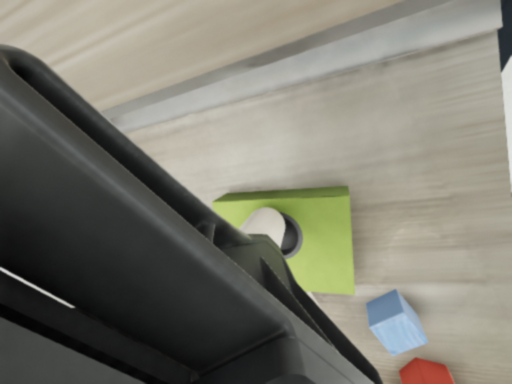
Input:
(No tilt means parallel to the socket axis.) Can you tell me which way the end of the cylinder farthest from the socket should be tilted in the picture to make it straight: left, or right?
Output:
Left
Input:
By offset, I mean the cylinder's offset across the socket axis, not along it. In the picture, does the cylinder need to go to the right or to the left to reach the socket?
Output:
It needs to go to the right.
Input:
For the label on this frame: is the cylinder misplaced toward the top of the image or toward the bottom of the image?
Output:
Top
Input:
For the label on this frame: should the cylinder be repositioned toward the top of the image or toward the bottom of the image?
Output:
Bottom
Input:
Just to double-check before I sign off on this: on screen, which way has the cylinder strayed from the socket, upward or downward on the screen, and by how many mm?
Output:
Upward, 9 mm
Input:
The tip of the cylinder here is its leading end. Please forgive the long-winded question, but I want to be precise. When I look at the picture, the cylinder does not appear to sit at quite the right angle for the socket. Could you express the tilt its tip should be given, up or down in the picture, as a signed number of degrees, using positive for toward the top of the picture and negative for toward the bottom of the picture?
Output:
+5°
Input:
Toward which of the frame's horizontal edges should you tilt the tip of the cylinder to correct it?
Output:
Toward the top edge
